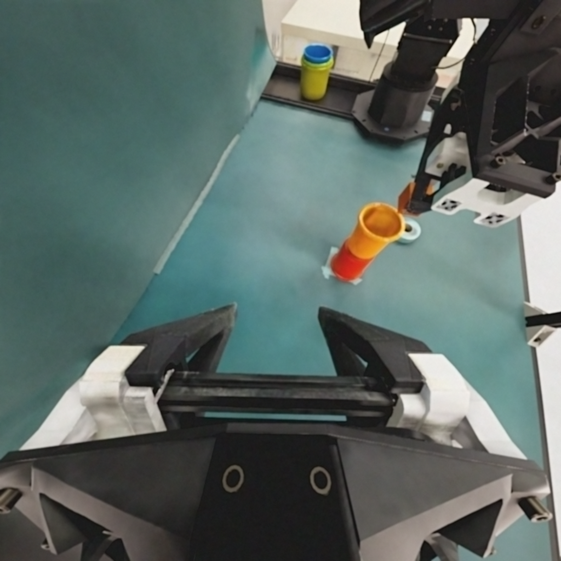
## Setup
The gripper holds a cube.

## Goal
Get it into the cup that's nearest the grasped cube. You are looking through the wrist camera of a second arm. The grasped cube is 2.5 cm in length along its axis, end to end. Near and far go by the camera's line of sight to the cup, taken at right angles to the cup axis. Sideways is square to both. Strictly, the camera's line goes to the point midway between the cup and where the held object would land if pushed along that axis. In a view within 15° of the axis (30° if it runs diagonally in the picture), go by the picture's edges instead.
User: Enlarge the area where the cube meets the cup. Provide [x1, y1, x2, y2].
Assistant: [330, 150, 460, 280]
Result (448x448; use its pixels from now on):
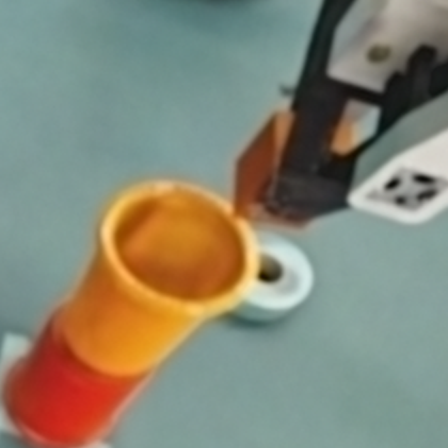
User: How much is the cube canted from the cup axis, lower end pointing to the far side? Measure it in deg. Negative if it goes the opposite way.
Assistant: +4
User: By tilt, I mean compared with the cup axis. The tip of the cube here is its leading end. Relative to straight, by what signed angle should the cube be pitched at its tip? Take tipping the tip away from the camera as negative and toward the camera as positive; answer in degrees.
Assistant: +4°
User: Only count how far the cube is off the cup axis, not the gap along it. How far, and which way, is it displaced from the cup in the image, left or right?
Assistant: 14.0 mm right
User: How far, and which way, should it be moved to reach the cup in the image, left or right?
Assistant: 14.0 mm left
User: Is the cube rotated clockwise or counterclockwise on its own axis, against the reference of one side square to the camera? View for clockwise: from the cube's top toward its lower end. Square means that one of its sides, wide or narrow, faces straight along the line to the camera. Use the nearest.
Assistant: counterclockwise
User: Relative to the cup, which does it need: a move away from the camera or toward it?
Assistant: toward
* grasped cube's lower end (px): (268, 195)
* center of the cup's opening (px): (178, 242)
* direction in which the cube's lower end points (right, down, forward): [0.01, 0.29, 0.96]
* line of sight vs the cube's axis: 46°
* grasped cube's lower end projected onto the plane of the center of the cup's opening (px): (233, 235)
